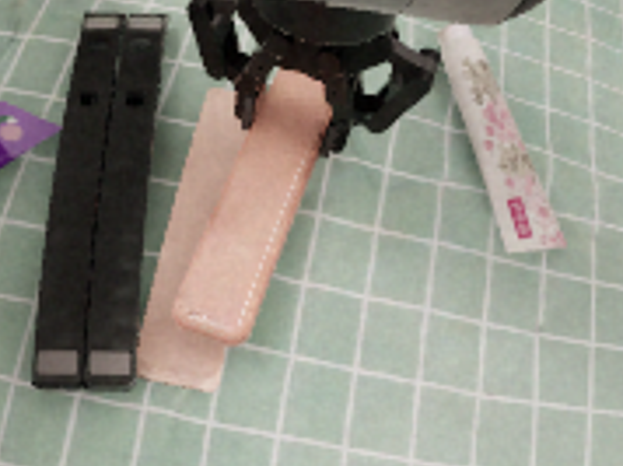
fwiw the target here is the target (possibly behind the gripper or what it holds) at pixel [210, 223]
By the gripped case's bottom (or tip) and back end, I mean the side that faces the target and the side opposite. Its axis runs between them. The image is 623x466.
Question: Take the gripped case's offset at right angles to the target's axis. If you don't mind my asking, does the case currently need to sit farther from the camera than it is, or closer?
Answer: closer
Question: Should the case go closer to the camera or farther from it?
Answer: Closer
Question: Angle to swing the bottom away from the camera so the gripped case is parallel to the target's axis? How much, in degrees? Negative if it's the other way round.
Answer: -1
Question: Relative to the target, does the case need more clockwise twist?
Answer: No.
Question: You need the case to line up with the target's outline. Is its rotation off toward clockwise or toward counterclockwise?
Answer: It's off toward clockwise.
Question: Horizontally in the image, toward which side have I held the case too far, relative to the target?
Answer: The right.
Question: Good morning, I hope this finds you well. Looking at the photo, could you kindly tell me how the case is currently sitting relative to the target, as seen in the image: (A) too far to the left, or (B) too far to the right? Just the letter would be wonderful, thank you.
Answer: B
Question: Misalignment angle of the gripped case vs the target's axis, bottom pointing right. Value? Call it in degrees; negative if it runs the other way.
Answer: 2
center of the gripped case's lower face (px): (263, 193)
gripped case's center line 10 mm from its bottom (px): (265, 185)
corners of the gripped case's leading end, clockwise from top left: (283, 66), (347, 88), (243, 353), (167, 326)
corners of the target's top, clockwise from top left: (208, 85), (281, 101), (217, 393), (129, 376)
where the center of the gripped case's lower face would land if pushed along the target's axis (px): (260, 207)
